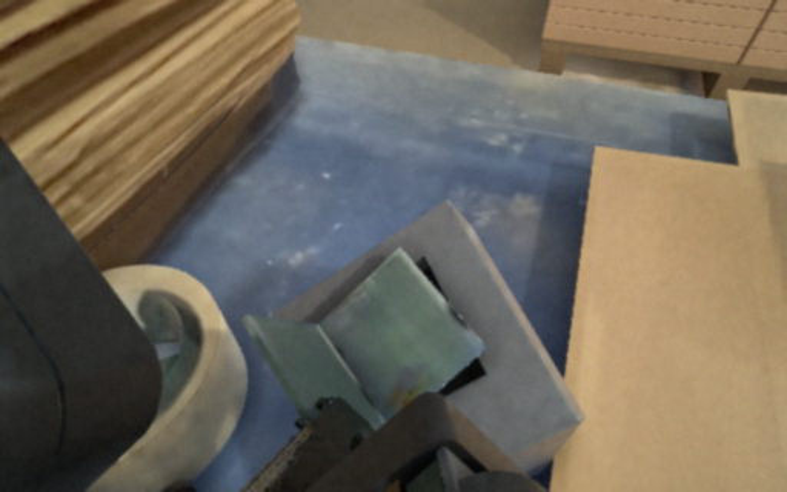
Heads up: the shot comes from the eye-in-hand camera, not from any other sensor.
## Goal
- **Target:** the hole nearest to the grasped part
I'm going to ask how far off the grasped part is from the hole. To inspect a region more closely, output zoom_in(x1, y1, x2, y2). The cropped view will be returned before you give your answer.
zoom_in(210, 142, 560, 492)
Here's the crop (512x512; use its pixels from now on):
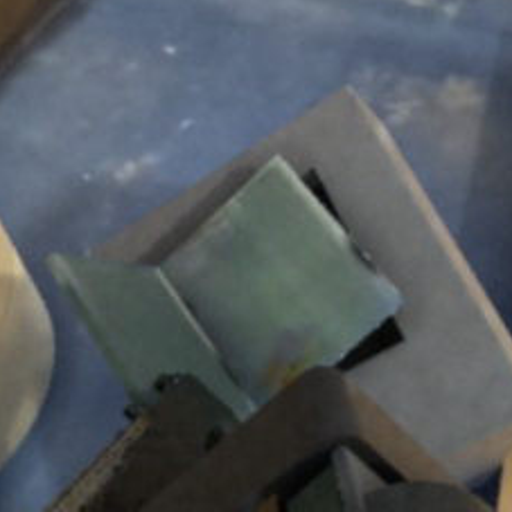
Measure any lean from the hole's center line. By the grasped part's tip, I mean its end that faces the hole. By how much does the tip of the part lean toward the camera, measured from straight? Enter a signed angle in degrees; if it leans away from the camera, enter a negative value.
-4°
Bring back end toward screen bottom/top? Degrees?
Toward screen top, 2°
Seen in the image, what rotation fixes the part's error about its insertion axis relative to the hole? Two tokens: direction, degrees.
clockwise 12
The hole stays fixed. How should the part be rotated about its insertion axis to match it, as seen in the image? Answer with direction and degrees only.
clockwise 12 degrees
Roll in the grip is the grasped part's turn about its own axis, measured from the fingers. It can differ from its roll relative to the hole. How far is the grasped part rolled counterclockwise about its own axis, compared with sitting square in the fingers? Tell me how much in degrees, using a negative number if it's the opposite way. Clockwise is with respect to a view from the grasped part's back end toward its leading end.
1
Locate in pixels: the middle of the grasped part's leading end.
(272, 286)
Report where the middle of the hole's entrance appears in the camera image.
(278, 294)
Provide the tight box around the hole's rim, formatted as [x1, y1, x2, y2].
[173, 167, 404, 428]
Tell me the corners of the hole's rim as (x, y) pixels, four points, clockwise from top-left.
(173, 255), (314, 167), (404, 339), (240, 428)
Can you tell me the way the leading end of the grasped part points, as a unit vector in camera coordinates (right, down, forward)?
[0.35, 0.22, 0.91]
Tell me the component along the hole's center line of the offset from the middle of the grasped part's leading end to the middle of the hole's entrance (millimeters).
4.5
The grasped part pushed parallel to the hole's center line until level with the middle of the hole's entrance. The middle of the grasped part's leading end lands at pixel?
(279, 288)
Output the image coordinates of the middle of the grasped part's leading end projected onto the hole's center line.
(270, 292)
